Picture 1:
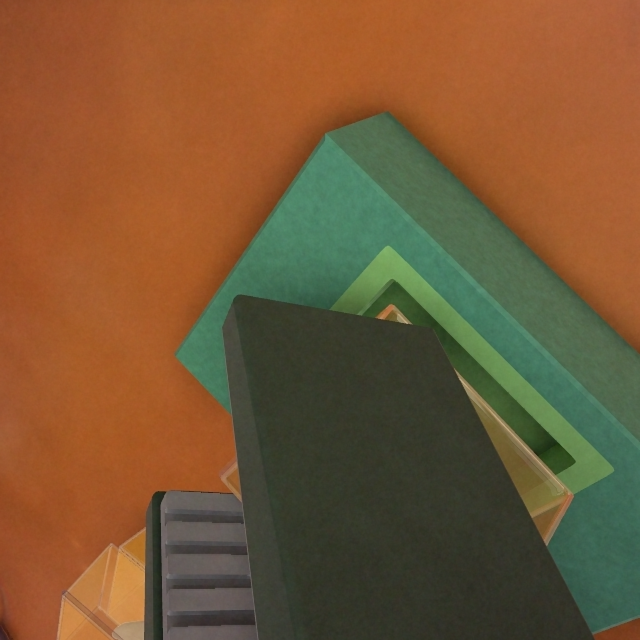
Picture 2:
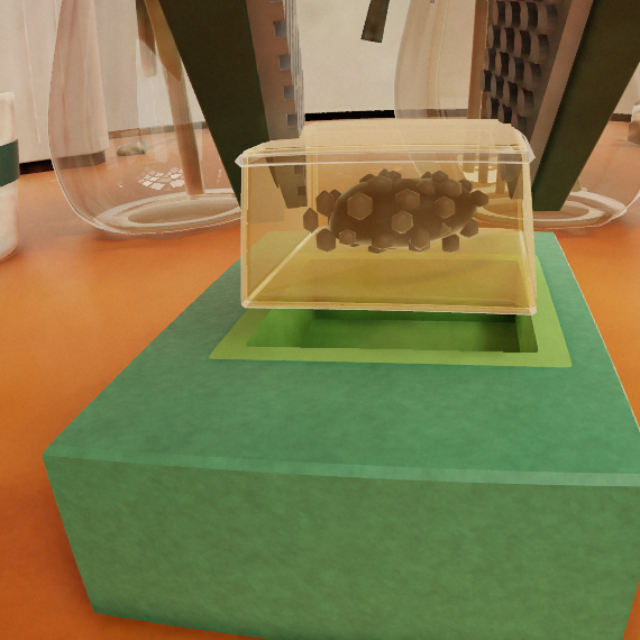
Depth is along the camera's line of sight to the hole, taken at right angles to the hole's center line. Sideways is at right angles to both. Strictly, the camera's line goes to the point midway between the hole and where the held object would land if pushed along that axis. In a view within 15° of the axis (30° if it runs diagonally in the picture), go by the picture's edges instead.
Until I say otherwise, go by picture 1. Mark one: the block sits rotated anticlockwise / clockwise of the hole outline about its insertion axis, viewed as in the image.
clockwise
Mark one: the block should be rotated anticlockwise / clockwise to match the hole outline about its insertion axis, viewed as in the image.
anticlockwise
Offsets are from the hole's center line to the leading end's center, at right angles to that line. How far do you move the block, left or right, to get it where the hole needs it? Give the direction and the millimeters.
1.5 mm left
